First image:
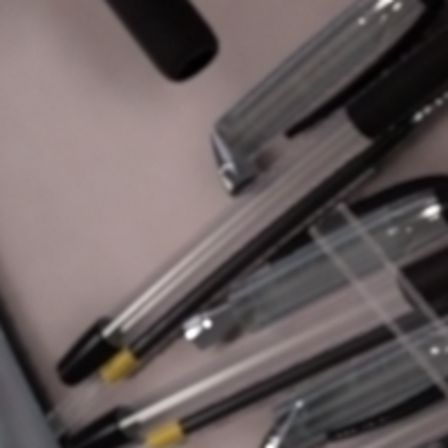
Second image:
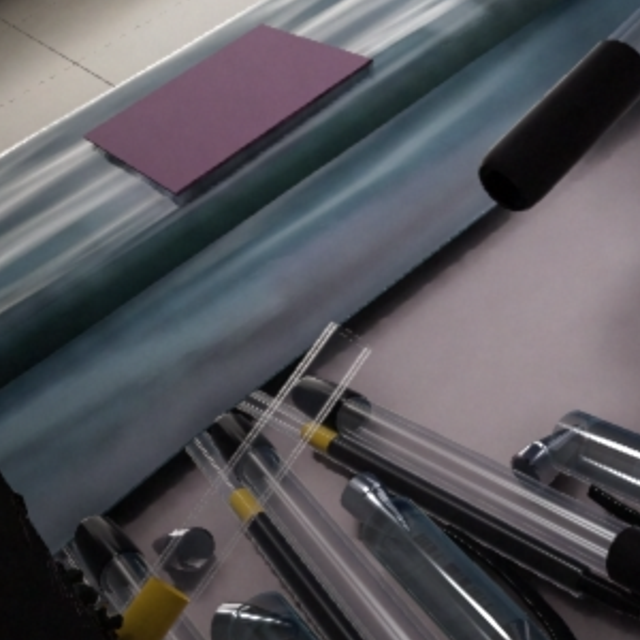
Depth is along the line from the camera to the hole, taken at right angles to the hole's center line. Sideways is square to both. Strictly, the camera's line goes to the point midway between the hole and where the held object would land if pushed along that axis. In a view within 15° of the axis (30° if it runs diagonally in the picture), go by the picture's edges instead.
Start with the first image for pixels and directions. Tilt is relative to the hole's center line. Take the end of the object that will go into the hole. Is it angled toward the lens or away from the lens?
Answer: Toward the lens

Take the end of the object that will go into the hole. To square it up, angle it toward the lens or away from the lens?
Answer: Away from the lens

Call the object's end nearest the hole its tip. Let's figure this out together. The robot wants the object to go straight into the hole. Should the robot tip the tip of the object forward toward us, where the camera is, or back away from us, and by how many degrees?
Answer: Back away from us, 12 degrees.

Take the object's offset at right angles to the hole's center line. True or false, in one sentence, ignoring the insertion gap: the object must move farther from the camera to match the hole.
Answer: True, it must move farther from the camera.
